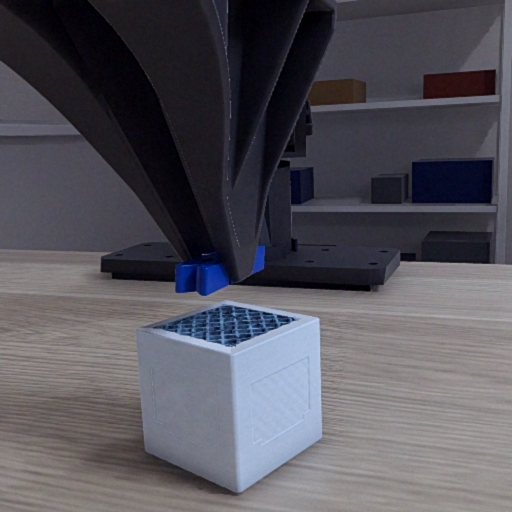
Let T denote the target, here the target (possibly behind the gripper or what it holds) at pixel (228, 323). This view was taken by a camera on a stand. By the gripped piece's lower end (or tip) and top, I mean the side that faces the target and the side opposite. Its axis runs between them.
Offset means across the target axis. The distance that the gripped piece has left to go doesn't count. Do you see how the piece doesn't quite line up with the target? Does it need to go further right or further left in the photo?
It needs to go further right.
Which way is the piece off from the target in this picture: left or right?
left
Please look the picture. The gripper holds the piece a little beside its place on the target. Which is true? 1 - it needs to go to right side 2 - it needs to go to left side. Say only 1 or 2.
1
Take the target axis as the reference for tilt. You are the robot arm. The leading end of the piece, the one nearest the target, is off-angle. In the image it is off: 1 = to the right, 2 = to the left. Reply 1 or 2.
2
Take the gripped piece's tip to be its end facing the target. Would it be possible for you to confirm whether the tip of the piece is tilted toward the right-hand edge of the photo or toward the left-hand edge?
It is tilted toward the left-hand edge.
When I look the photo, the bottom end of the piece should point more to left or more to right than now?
right
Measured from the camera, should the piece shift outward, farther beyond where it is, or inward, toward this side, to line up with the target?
Inward
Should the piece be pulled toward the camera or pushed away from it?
pulled
